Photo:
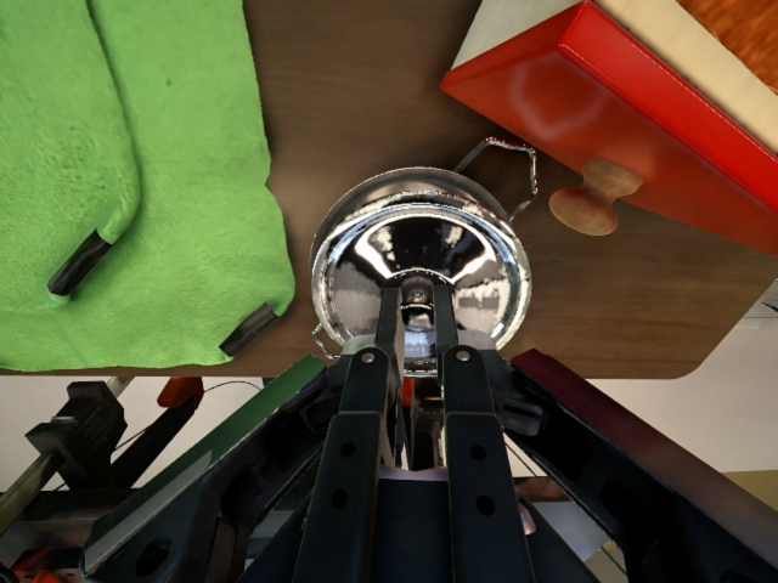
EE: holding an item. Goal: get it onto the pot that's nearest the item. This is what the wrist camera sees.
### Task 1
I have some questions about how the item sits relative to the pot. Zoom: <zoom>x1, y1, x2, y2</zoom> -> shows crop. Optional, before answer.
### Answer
<zoom>250, 90, 580, 420</zoom>
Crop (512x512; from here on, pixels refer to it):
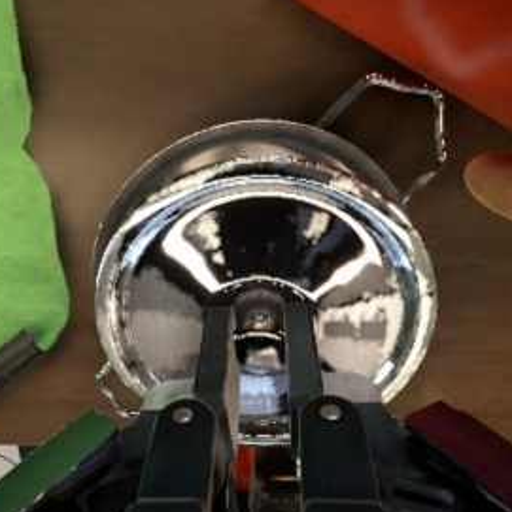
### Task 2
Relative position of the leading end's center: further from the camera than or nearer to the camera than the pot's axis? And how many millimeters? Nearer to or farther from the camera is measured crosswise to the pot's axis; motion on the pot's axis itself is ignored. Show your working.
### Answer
Leading end at [259, 324], pot at [253, 290]
Gap along the axis ≈ 10.8 mm
Pushed straight on, it lands at [255, 306]
Its miss has a component of 15.7 px further from the camera
Scale that way ≈ 2.72 px/mm
Offset = 15.7 / 2.72 = 5.8 mm
Answer: further, 5.8 mm
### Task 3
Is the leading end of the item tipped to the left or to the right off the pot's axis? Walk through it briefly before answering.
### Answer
Leading end at [259, 324]
10 mm back along its center line: [260, 344]
If it were straight, that would be at [264, 344]
The difference has a component of 4.6 px to the left
At about 3.61 px/mm, that's 4.6 / 3.61 = 1.3 mm
Its tail end leans asin(1.3 / 10) = 7° that way, so its leading end points to the right
Answer: right
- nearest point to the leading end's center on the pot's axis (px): [258, 308]
